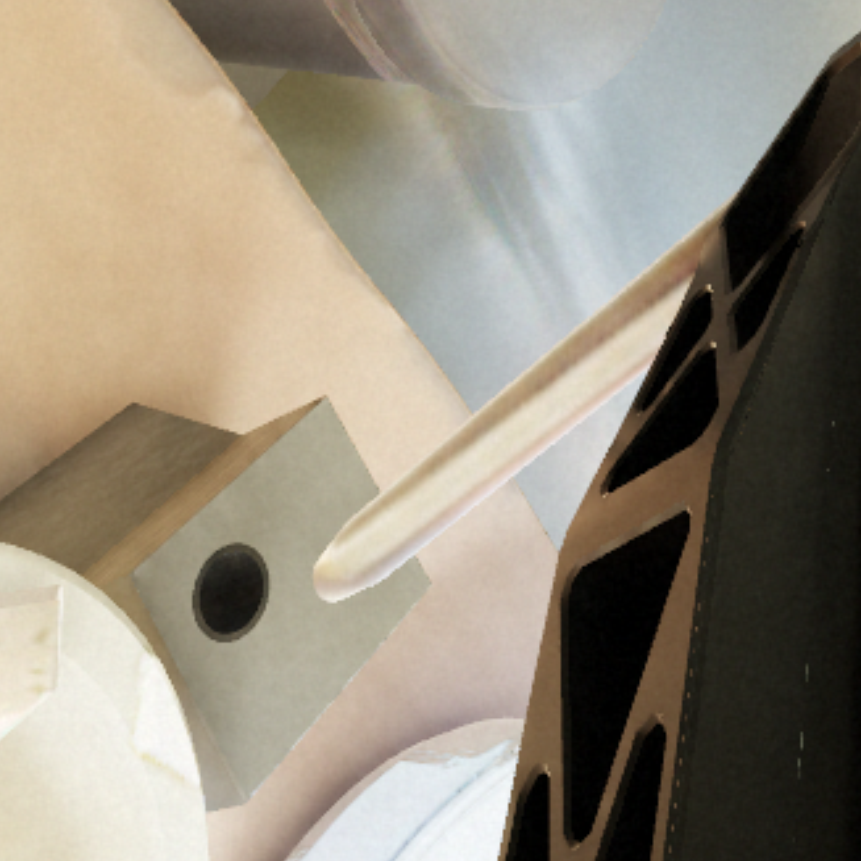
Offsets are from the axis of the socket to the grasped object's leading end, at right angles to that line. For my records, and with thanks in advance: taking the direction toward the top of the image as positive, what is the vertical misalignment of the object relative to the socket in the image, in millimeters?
-2 mm
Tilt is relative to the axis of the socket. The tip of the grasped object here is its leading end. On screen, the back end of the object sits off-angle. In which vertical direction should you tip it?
Down
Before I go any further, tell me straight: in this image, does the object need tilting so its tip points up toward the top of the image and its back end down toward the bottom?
Yes
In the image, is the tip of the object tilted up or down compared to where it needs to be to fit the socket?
down
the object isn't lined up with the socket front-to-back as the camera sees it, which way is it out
forward, toward the camera
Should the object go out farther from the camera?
Yes
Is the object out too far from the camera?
No
